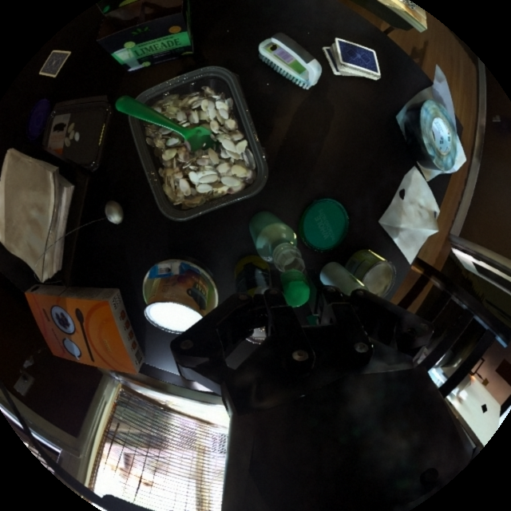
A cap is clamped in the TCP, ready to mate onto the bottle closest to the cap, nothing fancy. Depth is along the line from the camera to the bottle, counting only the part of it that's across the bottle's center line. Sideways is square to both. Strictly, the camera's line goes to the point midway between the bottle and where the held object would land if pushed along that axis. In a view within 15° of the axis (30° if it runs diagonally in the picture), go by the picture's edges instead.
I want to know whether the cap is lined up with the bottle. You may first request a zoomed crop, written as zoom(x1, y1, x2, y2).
zoom(250, 240, 350, 340)
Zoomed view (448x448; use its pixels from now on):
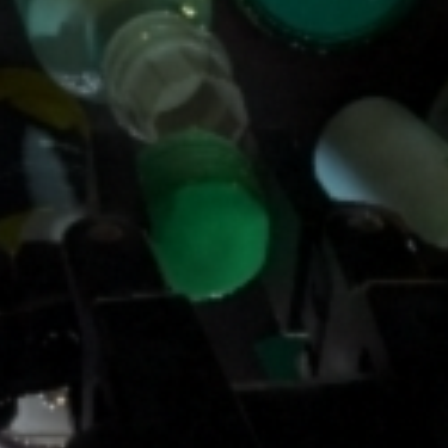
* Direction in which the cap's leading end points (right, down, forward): [0.02, -0.32, 0.95]
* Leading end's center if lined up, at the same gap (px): (205, 133)
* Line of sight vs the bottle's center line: 30°
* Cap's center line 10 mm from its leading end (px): (196, 214)

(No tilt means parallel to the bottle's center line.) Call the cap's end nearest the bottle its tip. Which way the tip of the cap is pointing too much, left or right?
It points too much to the right.

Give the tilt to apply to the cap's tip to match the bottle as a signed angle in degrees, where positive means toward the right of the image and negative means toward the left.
-5°
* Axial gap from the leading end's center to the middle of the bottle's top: 4.7 mm
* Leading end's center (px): (188, 189)

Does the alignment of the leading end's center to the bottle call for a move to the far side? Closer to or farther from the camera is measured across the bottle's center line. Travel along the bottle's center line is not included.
No

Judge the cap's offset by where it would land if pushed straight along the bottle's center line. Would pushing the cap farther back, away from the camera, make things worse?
Yes
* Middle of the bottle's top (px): (198, 122)

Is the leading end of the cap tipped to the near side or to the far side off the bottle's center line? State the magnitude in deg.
Far side, 6°

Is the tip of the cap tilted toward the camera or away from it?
away
